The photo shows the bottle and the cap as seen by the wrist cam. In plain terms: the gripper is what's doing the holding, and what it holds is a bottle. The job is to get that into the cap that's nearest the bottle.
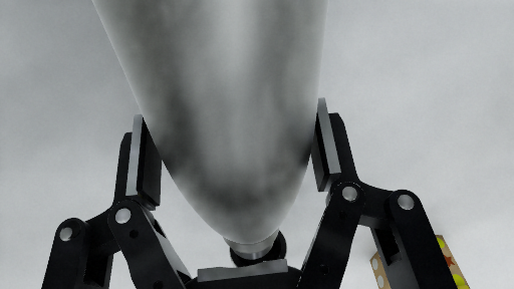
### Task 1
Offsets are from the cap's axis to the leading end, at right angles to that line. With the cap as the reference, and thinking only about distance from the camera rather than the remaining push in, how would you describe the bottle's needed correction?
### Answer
Closer to the camera
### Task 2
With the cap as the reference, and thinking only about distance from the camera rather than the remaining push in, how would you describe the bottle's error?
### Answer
Further from the camera than the target
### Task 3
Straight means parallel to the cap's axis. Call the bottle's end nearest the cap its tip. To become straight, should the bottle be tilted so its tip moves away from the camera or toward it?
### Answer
It should be tilted so its tip moves toward the camera.
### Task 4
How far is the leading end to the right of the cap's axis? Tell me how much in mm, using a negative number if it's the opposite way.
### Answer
-4
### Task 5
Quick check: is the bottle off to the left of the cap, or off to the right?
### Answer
It's off to the left.
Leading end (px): (251, 237)
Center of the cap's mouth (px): (257, 245)
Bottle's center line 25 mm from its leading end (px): (249, 221)
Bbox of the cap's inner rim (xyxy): [235, 225, 280, 267]
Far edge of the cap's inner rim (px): (255, 225)
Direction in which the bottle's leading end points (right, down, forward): [0.05, 0.65, 0.76]
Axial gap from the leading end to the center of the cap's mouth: 9 mm
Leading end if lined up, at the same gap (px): (257, 239)
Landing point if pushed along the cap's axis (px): (252, 243)
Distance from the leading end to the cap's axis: 4 mm
